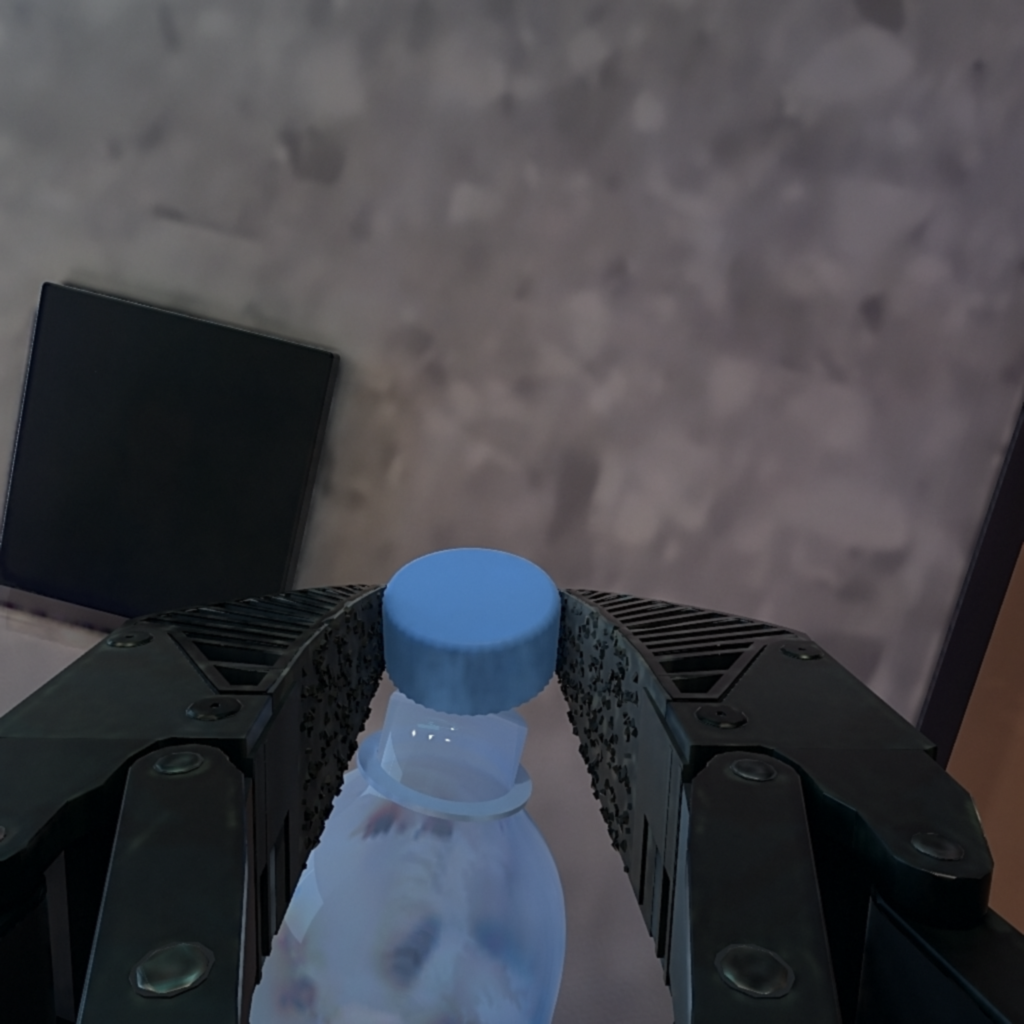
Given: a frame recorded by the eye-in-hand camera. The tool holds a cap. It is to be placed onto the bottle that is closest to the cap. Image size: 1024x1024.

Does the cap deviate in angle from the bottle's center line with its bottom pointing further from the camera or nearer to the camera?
Further
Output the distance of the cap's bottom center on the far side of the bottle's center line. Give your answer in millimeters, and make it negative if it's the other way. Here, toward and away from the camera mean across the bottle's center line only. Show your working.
Bottom at (471, 656), bottle at (459, 712)
Gap along the axis ≈ 10.6 mm
Pushed straight on, it lands at (457, 711)
Its miss has a component of 1.1 px further from the camera
Scale that way ≈ 2.2 px/mm
Offset = 1.1 / 2.2 = 0.5 mm
Answer: 0.5
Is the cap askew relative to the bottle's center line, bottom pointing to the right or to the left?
Right
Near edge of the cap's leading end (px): (462, 716)
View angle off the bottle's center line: 67°
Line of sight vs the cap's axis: 51°
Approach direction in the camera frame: [-0.24, 0.96, 0.15]
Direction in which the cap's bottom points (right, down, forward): [-0.04, 0.87, 0.48]
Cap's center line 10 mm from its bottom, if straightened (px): (484, 603)
